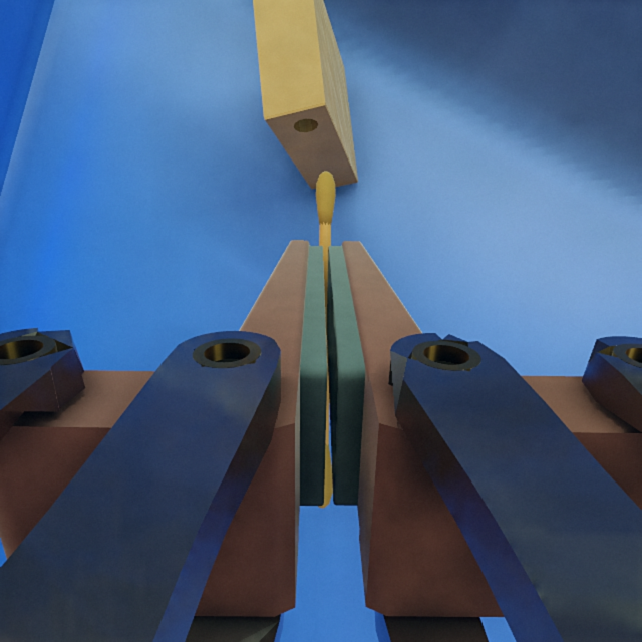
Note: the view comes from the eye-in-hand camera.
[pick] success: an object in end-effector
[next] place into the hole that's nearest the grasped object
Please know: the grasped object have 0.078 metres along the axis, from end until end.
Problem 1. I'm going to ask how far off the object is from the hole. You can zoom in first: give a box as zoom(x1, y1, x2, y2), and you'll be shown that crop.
zoom(190, 90, 450, 350)
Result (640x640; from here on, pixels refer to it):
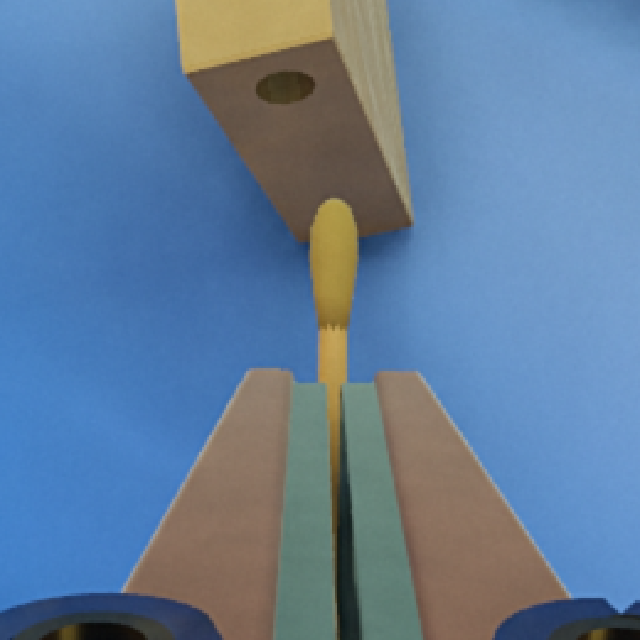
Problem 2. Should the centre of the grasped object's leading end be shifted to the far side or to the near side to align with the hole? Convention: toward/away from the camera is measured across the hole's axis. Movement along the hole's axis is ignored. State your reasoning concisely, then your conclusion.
Leading end at [334, 201], hole at [285, 87]
Gap along the axis ≈ 13.5 mm
Pushed straight in, it lands at [320, 75]
Its miss has a component of 7.7 px to the near side
Scale that way ≈ 5.46 px/mm
Offset = 7.7 / 5.46 = 1.4 mm
So: far side
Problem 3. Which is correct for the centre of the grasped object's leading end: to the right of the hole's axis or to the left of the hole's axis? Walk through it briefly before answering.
Leading end at [334, 201], hole at [285, 87]
Gap along the axis ≈ 13.5 mm
Pushed straight in, it lands at [320, 75]
Its miss has a component of 36.1 px right
Scale that way ≈ 9.88 px/mm
Offset = 36.1 / 9.88 = 3.7 mm
So: right
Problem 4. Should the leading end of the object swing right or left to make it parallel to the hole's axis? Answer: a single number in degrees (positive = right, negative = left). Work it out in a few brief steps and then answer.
Leading end at [334, 201]
20 mm back along its center line: [332, 398]
If it were straight, that would be at [356, 396]
The difference has a component of 24.1 px left
At about 10.38 px/mm, that's 24.1 / 10.38 = 2.3 mm
Its rear end leans asin(2.3 / 20) = 7° that way, so its leading end points right
So: -7
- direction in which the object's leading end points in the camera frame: [0.01, -0.99, 0.15]
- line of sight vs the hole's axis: 59°
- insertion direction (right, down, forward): [-0.10, -0.98, 0.15]
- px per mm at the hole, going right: 9.8
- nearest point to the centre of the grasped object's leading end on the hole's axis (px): [298, 212]
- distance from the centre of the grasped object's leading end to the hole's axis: 3.9 mm
